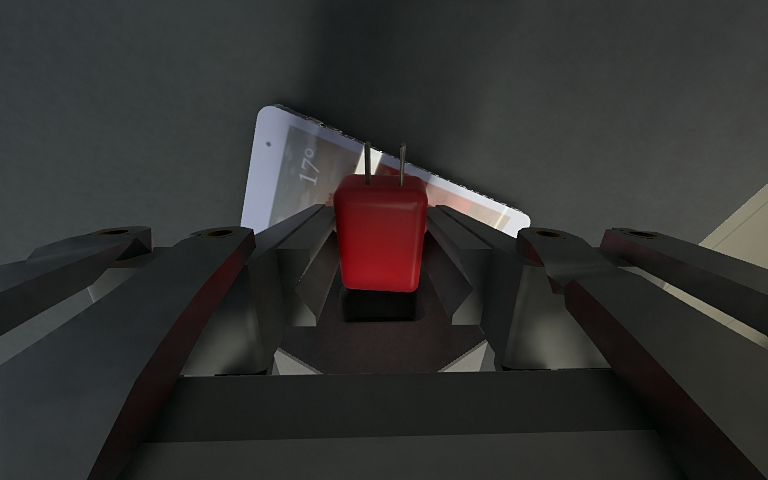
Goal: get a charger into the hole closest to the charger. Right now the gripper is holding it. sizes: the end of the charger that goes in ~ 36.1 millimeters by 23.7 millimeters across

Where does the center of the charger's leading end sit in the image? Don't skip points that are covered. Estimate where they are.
[380, 277]
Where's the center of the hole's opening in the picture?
[380, 300]
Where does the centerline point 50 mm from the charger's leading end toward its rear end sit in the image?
[380, 180]
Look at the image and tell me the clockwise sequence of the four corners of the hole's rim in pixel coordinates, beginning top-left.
[341, 283], [417, 281], [427, 320], [333, 322]
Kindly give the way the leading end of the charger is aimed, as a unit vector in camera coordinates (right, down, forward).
[0.00, 0.83, 0.56]
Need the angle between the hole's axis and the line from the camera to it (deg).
48.6 degrees
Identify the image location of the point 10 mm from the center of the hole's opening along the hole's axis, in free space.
[379, 282]
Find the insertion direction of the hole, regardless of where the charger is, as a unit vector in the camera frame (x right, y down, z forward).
[0.00, 0.89, 0.46]
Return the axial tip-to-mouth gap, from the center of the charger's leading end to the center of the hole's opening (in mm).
4 mm
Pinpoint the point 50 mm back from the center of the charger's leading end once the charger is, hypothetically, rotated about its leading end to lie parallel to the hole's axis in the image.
[380, 176]
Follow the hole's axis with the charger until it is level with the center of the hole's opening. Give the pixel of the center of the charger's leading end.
[380, 283]
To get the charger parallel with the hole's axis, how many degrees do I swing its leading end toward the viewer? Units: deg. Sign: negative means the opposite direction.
+6.6
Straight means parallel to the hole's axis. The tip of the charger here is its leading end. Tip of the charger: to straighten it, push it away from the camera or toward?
Toward
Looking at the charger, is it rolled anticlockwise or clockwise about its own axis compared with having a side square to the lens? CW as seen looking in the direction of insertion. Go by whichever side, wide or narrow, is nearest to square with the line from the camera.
clockwise
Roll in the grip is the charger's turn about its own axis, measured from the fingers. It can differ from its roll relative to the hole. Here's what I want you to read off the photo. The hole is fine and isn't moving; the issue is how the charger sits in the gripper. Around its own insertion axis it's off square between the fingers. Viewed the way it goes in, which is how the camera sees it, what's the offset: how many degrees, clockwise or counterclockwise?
6.2 degrees clockwise
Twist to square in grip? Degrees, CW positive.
-6.2°
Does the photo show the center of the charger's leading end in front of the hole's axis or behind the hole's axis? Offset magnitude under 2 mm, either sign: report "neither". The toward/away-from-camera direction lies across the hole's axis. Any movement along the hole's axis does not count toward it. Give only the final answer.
behind
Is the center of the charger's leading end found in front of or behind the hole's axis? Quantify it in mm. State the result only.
behind, 12 mm
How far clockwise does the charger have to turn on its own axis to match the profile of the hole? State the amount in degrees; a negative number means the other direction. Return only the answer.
-6.4
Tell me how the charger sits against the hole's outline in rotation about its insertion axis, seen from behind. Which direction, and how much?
Clockwise, 6.4 degrees
